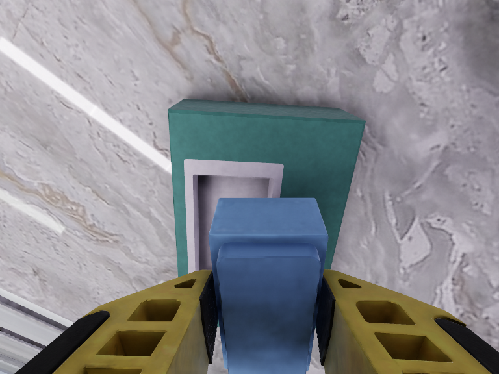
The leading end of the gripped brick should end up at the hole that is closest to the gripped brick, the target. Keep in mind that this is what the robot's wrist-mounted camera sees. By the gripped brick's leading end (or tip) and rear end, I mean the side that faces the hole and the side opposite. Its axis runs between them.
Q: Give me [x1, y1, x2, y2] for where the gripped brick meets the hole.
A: [130, 84, 420, 374]
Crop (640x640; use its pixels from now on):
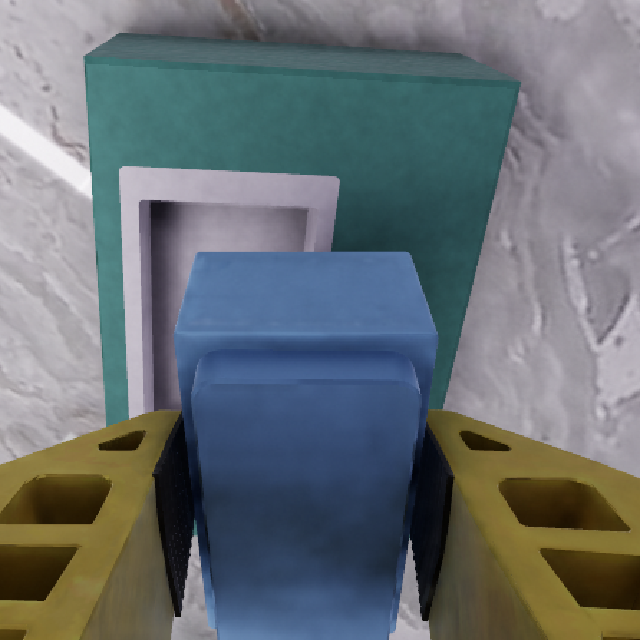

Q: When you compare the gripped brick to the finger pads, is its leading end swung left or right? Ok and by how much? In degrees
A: 0°

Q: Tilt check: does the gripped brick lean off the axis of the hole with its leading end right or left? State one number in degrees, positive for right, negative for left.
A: 4

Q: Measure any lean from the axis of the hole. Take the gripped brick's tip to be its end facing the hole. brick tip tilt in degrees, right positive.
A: 4

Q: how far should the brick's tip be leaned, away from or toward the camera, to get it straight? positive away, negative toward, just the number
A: +4°

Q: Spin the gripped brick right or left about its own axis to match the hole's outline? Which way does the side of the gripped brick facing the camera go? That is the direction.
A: Right

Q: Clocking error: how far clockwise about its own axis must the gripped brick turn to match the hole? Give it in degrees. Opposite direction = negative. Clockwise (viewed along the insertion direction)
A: 5

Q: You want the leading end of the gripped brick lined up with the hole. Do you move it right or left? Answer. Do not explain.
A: Left

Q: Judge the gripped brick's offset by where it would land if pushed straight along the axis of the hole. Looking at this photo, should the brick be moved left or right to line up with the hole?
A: It should be moved left.

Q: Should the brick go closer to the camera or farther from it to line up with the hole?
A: Farther

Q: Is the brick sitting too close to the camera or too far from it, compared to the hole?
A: Too close
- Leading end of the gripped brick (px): (300, 410)
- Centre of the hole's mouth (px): (223, 346)
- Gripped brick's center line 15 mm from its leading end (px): (302, 484)
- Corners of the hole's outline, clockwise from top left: (138, 199), (318, 207), (290, 462), (145, 459)
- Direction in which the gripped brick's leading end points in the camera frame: [0.04, -0.48, 0.88]
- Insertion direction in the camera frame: [-0.03, -0.42, 0.91]
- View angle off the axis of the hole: 36°
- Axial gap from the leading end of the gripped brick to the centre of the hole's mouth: 26.9 mm
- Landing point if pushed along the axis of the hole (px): (289, 322)
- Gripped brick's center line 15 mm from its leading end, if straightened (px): (309, 480)
